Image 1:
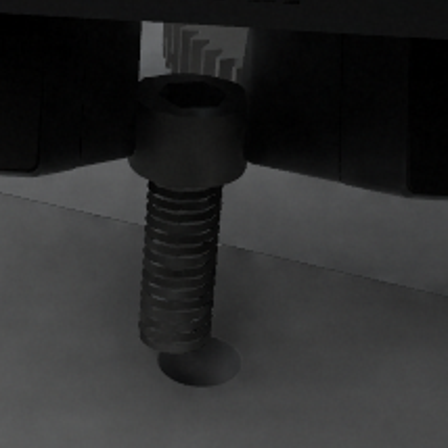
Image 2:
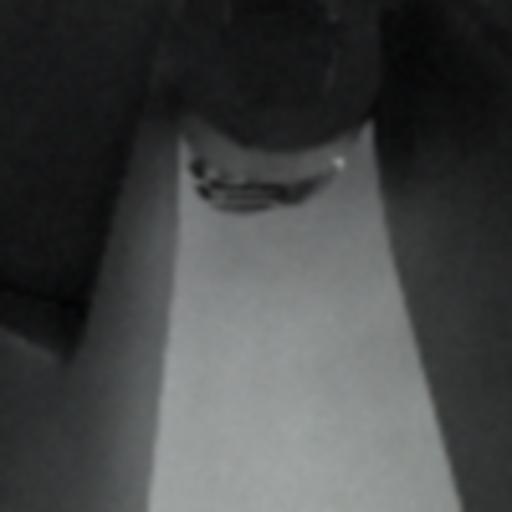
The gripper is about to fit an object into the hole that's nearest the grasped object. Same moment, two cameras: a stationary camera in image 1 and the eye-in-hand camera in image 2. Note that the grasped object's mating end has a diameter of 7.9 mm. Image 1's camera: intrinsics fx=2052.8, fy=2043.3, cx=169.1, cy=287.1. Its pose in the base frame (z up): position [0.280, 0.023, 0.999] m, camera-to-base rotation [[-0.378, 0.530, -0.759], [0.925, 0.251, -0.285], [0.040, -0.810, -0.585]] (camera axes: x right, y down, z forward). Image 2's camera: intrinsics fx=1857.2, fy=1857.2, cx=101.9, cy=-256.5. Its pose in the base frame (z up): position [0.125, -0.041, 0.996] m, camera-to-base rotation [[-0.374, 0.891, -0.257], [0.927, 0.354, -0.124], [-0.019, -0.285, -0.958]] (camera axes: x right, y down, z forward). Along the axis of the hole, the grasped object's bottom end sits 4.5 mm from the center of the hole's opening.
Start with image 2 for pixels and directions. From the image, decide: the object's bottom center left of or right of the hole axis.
left
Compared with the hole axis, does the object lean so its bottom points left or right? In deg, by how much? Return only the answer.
left, 1°
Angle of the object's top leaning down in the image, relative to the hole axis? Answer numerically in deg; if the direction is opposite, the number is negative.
-9
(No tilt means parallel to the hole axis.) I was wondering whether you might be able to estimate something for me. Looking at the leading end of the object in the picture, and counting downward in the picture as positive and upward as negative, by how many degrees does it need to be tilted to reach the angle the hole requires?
-9°
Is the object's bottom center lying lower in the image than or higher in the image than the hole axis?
lower
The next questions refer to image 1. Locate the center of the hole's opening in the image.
(199, 359)
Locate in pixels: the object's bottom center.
(174, 335)
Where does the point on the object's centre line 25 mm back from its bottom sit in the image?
(189, 122)
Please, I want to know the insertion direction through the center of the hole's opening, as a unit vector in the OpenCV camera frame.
[-0.04, 0.81, 0.58]
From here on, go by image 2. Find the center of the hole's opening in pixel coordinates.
(280, 138)
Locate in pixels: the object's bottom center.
(241, 157)
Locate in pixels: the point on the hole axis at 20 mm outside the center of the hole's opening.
(304, 111)
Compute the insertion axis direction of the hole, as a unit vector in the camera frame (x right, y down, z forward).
[0.02, 0.28, 0.96]
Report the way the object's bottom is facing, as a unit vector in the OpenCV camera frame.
[0.00, 0.43, 0.90]
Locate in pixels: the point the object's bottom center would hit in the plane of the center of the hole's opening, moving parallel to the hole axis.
(238, 162)
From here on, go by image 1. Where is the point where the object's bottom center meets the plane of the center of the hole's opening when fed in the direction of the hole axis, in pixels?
(172, 368)
